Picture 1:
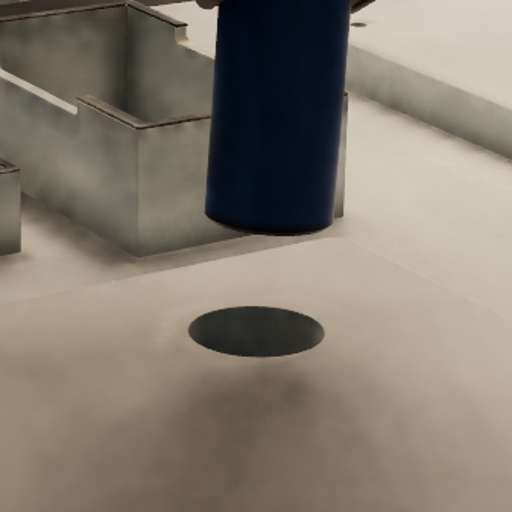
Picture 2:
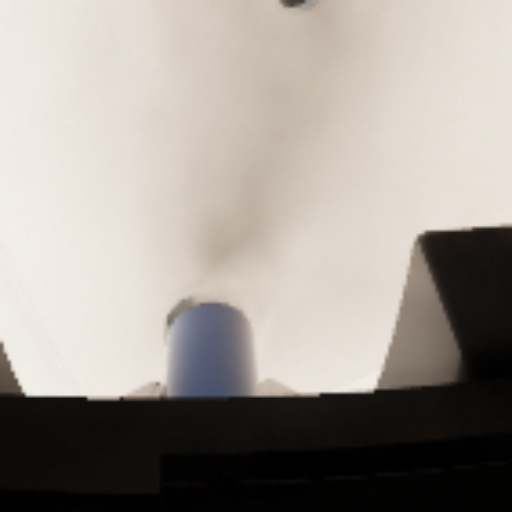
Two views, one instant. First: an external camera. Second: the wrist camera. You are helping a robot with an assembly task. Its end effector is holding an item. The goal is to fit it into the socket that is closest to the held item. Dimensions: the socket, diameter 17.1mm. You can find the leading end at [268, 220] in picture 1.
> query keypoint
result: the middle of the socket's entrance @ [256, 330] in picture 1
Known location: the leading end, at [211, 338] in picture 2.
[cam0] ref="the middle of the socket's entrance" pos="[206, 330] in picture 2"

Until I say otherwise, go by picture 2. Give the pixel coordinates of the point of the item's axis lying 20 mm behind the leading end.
[211, 389]

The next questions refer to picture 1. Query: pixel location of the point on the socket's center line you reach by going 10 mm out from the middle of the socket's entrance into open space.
[258, 256]

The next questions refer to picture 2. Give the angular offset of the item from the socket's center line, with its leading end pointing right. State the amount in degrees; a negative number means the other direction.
4

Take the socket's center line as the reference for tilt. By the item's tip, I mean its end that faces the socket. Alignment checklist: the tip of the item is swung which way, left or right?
right

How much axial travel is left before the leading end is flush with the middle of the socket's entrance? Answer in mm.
16.6 mm

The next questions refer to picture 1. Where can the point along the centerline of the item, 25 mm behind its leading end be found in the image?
[283, 18]

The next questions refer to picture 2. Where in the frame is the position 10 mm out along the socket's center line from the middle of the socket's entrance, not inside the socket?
[209, 349]

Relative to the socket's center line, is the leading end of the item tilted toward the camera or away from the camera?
toward

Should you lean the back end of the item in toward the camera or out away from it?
toward

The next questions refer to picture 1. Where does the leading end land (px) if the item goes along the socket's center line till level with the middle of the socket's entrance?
[265, 345]

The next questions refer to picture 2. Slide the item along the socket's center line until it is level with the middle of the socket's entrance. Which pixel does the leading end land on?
[206, 307]

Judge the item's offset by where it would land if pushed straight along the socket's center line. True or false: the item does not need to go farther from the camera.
False
